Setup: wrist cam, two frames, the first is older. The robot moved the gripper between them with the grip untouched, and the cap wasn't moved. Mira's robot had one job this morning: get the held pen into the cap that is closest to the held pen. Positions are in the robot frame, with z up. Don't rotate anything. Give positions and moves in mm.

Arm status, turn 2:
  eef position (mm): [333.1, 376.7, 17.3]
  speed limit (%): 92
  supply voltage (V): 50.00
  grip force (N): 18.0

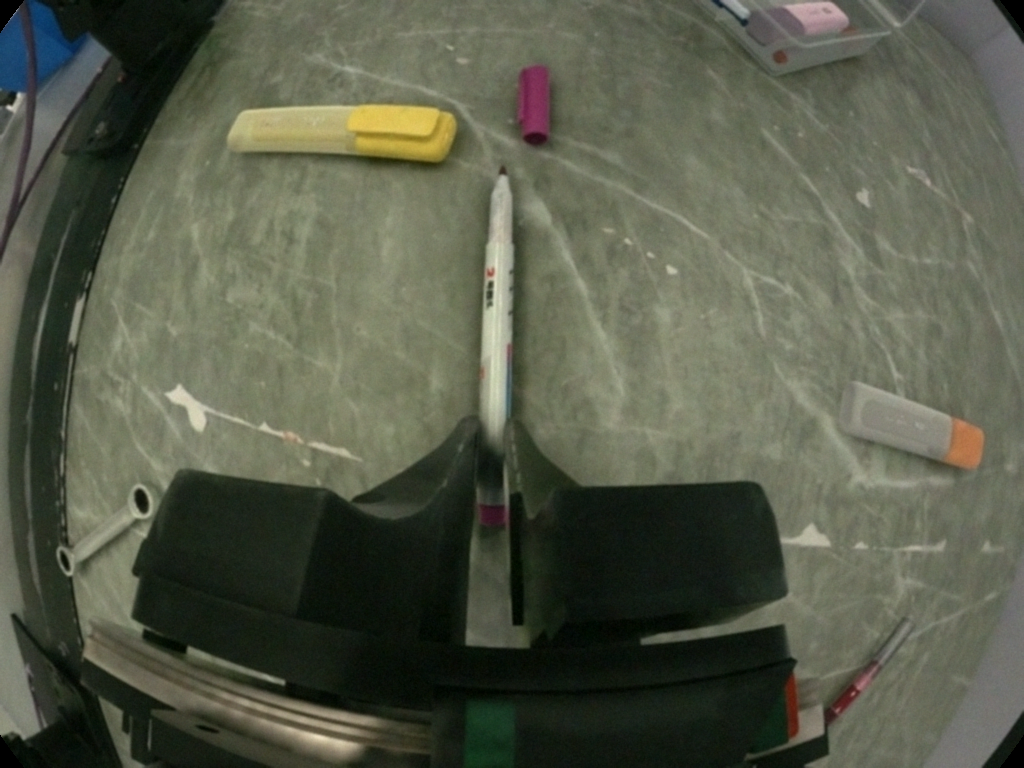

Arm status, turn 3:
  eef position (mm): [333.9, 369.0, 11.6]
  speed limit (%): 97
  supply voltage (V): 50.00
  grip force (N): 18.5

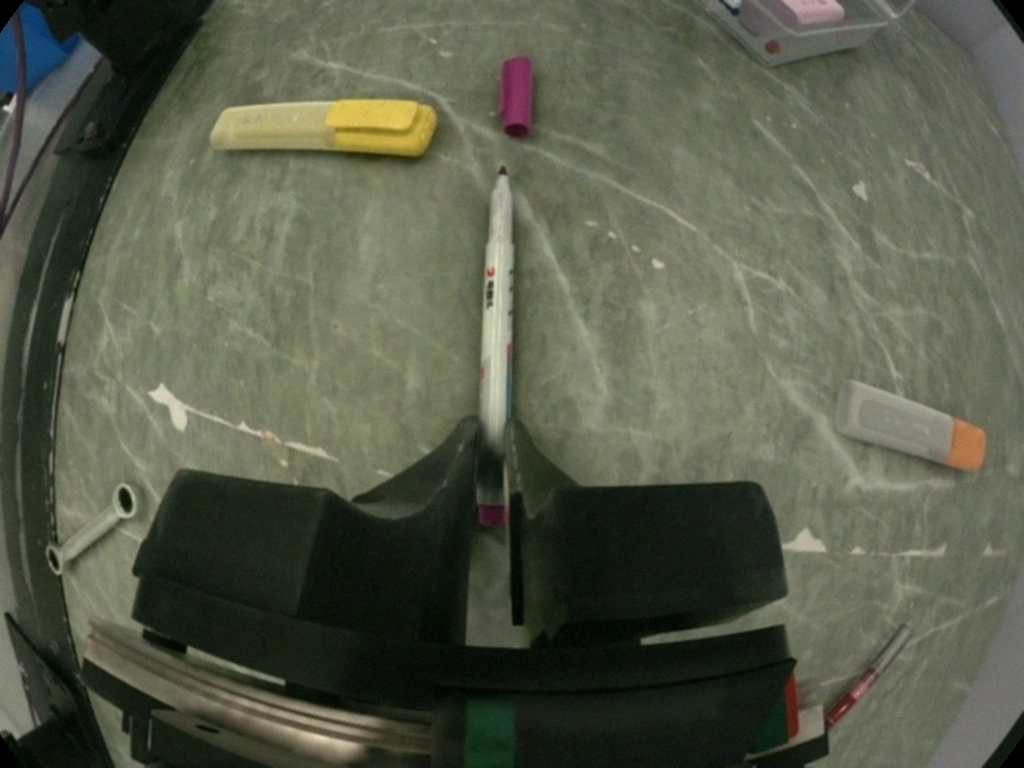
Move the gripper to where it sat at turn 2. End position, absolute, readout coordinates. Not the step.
[333.1, 376.7, 17.3]
